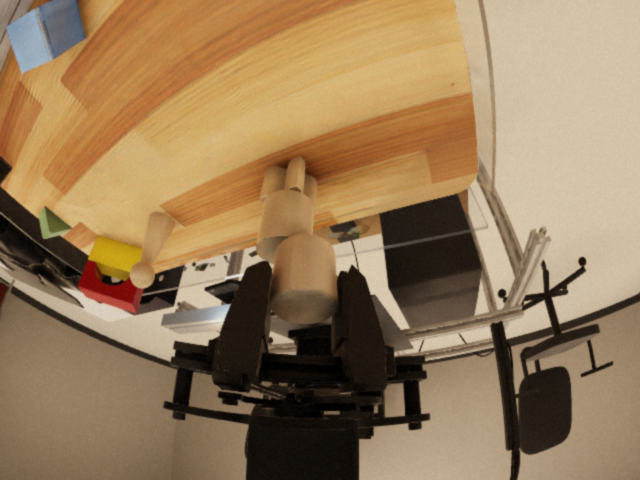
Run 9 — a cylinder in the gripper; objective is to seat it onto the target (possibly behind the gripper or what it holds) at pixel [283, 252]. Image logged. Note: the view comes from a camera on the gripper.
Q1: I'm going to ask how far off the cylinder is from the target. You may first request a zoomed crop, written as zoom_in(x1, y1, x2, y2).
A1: zoom_in(190, 160, 390, 360)
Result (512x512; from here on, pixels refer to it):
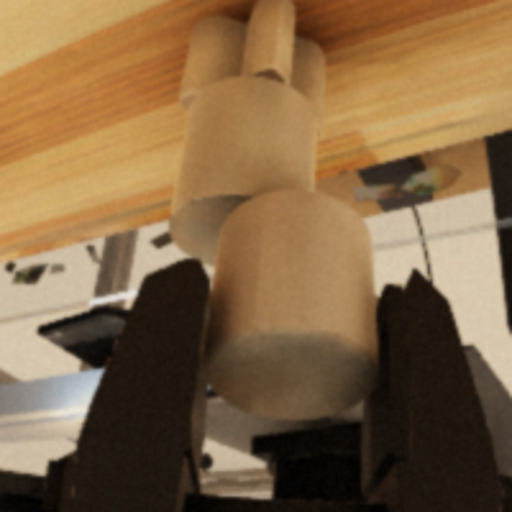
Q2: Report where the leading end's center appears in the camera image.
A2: [295, 242]
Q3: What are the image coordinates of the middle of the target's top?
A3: [239, 236]
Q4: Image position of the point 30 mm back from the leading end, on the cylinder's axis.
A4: [290, 377]
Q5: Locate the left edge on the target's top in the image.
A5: [167, 230]
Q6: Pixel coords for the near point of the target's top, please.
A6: [241, 194]
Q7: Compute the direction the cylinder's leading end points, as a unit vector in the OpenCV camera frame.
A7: [0.00, -0.70, 0.72]
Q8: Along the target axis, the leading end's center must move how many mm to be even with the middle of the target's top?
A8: 4 mm
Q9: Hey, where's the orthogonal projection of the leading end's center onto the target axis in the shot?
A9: [238, 252]
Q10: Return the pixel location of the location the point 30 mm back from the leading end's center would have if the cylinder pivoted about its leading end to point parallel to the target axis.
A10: [288, 392]
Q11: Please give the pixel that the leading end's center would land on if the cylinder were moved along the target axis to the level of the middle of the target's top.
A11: [296, 226]
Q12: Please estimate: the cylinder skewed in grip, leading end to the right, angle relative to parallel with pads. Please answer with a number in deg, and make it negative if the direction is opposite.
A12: 0
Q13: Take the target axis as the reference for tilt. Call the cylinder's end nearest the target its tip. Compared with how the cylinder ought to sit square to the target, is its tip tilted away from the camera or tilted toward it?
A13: Away from the camera
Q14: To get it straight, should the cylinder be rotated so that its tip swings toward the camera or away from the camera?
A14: Toward the camera
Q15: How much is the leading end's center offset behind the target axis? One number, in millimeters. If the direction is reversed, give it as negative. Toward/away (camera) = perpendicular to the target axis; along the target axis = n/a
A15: -5
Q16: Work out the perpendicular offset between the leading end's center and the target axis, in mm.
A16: 12 mm
